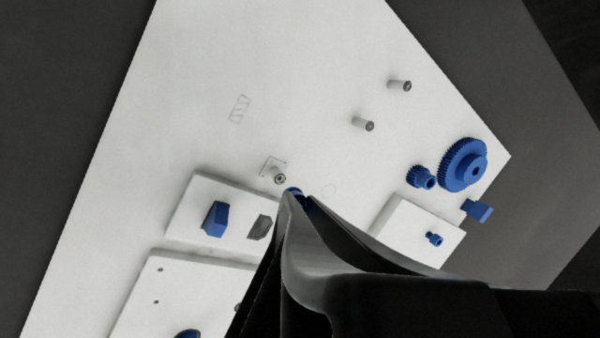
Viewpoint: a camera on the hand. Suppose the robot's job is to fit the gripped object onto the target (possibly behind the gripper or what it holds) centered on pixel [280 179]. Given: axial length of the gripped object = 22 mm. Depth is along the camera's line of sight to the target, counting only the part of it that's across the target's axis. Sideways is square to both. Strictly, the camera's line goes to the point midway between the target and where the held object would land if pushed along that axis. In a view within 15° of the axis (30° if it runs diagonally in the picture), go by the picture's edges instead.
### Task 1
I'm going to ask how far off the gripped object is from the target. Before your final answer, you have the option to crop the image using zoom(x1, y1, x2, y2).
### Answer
zoom(250, 130, 350, 230)
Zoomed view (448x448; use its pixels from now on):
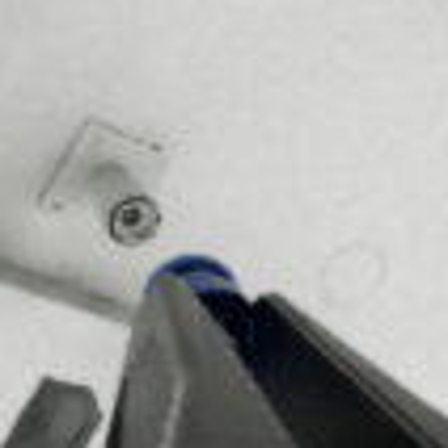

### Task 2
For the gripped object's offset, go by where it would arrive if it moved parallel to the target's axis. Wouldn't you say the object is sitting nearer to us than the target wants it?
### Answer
No

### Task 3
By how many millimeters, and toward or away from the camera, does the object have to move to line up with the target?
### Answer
6.6 mm toward the camera.

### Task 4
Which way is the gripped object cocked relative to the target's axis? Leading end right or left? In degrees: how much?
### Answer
1° right

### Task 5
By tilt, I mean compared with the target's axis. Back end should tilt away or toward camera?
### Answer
away

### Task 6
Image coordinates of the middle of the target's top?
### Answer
[135, 222]

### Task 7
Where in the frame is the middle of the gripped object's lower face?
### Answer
[189, 299]

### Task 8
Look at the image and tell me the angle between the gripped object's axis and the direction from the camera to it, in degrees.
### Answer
23

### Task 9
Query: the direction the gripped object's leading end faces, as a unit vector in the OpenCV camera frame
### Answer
[-0.25, -0.22, 0.94]

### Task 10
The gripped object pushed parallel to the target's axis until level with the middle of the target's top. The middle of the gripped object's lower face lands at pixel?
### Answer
[155, 251]

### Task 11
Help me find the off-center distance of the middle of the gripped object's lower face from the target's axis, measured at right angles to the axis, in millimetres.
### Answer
6.6
